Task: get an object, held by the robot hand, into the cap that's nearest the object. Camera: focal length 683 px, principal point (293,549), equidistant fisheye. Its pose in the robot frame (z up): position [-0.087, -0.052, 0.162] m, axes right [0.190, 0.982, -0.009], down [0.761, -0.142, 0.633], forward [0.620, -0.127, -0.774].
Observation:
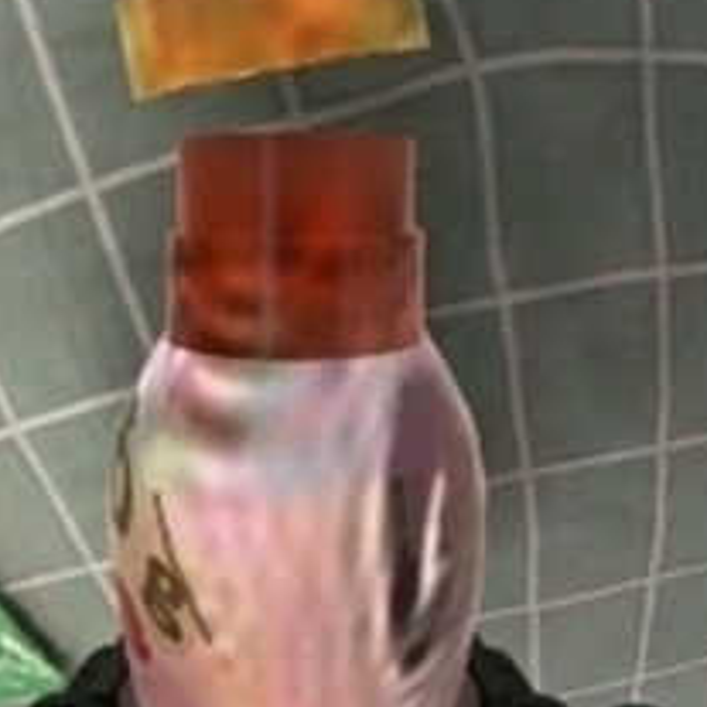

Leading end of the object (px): (295,134)
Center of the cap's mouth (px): (280,66)
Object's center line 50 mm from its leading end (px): (298,443)
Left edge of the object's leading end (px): (177,140)
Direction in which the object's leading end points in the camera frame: [-0.01, -0.86, -0.52]
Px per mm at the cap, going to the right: 7.0
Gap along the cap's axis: 11 mm
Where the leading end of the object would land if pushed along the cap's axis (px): (280,66)
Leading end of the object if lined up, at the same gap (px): (295,135)
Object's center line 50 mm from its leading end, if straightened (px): (349,422)
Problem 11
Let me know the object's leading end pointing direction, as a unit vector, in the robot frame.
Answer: [-0.97, 0.18, -0.14]
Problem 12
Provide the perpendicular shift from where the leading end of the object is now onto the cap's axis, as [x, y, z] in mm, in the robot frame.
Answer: [0.0, 0.0, 0.4]
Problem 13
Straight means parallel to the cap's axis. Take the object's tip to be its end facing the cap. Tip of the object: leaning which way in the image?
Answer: Right
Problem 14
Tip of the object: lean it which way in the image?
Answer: Left
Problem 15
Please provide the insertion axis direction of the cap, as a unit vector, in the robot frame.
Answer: [-1.00, 0.00, 0.00]
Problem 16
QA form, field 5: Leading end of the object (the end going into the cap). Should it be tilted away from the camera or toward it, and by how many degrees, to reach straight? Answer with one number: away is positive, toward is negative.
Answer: -8°
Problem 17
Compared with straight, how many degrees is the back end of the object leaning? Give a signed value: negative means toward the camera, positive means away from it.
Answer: -8°
